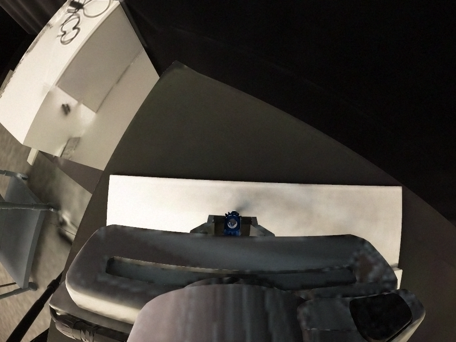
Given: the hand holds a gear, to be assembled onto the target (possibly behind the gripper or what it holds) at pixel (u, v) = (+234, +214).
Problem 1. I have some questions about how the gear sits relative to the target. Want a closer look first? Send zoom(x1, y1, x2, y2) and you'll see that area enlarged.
zoom(180, 170, 280, 270)
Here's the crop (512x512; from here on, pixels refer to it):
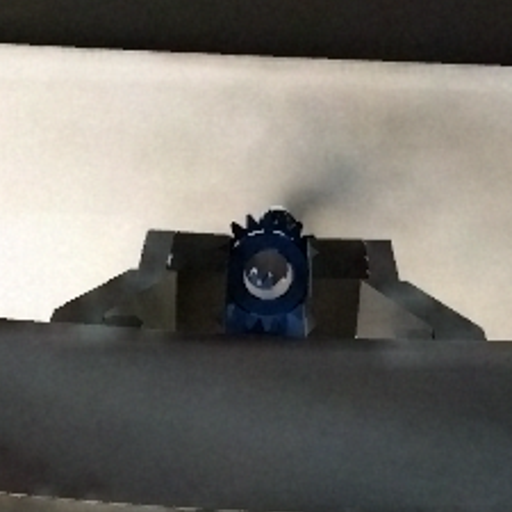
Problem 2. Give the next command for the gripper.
Move the gear 2 mm to the right and 8 mm toward the top of the picture. Then guide it straight on.
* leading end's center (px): (266, 268)
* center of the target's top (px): (277, 228)
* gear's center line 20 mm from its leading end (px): (267, 274)
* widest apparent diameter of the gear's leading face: 114 px
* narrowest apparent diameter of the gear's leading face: 112 px
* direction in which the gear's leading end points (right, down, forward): [0.00, 0.17, 0.98]
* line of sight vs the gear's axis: 3.4 deg
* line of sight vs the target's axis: 2.7 deg
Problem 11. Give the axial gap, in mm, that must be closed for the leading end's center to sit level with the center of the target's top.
Hard to tell from nearly end-on: about 0 to 11 mm. A side view would help.
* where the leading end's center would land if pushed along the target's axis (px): (266, 267)
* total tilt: 1.5 deg
